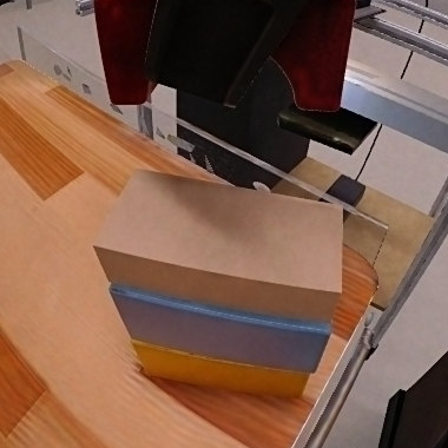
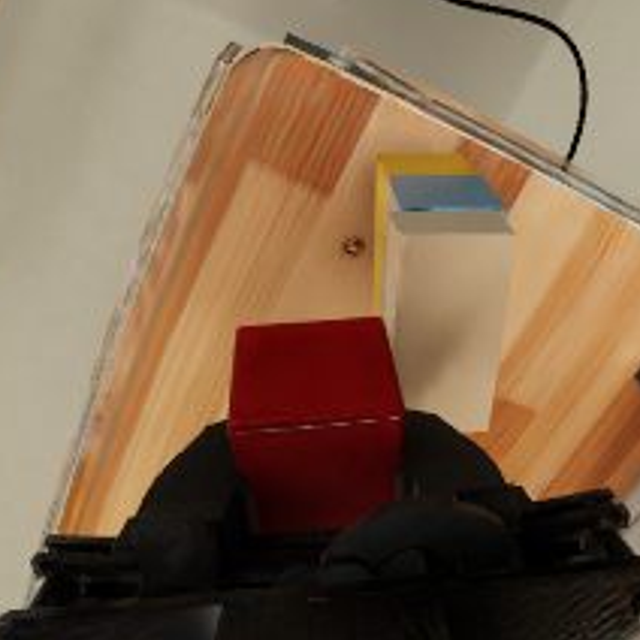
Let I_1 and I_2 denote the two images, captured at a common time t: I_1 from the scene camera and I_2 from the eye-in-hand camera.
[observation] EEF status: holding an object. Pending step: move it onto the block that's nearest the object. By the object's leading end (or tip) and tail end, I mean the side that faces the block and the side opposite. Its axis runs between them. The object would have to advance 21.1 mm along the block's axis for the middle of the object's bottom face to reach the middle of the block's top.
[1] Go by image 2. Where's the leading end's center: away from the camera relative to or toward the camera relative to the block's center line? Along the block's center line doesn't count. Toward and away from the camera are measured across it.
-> Away
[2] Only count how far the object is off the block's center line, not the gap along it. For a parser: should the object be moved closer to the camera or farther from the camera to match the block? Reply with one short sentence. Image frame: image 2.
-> It should be moved closer to the camera.
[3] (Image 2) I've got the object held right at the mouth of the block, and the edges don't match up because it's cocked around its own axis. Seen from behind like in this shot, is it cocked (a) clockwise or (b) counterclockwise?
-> b
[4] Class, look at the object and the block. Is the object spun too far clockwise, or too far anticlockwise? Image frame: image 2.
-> anticlockwise
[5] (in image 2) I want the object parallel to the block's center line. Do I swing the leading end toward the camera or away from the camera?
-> Away
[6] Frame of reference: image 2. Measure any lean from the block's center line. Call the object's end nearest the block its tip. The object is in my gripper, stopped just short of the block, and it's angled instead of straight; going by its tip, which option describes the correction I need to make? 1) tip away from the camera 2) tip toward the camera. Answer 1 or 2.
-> 1
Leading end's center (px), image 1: (228,81)
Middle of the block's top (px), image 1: (223,224)
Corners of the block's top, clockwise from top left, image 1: (136,166), (344,204), (343,293), (90,245)
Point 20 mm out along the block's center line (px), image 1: (224,158)
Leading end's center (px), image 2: (321,425)
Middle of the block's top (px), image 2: (448,344)
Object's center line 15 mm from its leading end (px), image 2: (325,474)
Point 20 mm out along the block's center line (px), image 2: (464,390)
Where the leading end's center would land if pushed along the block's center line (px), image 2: (319,373)
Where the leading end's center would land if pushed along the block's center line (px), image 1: (224,143)
